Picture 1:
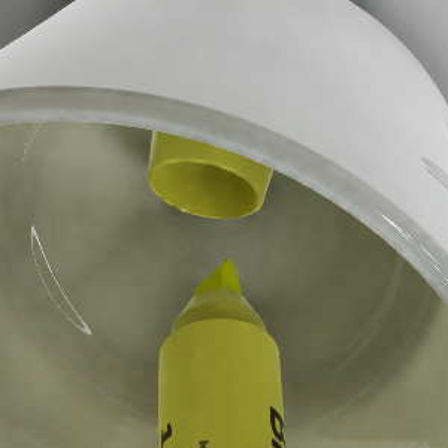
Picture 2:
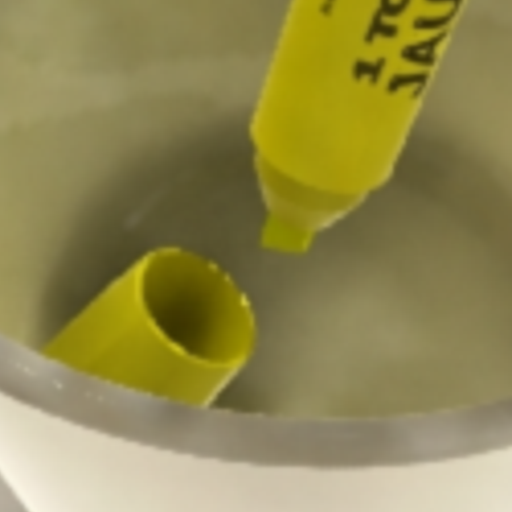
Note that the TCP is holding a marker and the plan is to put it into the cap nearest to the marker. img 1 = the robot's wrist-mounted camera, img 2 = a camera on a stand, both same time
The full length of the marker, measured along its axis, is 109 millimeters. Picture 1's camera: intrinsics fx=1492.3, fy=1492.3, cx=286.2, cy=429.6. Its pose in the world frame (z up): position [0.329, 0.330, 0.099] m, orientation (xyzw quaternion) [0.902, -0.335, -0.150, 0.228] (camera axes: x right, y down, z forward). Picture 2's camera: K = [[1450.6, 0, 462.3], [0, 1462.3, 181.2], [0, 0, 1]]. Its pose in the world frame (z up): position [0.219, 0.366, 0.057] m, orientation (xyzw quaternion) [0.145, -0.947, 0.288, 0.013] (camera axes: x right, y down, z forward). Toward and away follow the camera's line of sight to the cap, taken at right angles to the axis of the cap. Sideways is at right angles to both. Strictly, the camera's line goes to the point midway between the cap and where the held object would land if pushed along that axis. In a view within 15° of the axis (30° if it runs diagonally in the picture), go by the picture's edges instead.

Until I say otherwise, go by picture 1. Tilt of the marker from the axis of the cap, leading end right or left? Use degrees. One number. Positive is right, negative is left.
-10
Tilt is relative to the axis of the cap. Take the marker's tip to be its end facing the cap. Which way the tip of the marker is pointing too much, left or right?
It points too much to the left.
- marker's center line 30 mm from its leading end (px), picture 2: (358, 36)
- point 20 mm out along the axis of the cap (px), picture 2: (305, 199)
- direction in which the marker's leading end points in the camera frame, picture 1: [-0.05, -0.81, 0.58]
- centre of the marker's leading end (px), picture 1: (219, 265)
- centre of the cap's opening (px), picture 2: (197, 306)
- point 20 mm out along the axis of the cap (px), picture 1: (174, 323)
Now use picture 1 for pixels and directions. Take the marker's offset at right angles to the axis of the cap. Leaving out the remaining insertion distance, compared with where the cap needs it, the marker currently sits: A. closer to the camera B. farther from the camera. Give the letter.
B
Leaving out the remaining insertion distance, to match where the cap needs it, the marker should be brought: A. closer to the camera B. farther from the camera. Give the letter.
A
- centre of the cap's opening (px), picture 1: (204, 190)
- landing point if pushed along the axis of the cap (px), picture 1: (229, 222)
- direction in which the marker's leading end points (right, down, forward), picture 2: [-0.35, 0.76, 0.55]
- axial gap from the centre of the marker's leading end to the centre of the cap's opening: 6.9 mm
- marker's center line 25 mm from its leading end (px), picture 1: (224, 410)
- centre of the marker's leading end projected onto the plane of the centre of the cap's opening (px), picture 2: (241, 286)
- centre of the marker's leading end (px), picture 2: (276, 252)
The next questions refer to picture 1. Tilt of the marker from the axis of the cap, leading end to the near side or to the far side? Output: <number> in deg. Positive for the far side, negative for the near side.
18
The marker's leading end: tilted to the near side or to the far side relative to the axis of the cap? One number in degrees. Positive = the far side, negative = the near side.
18
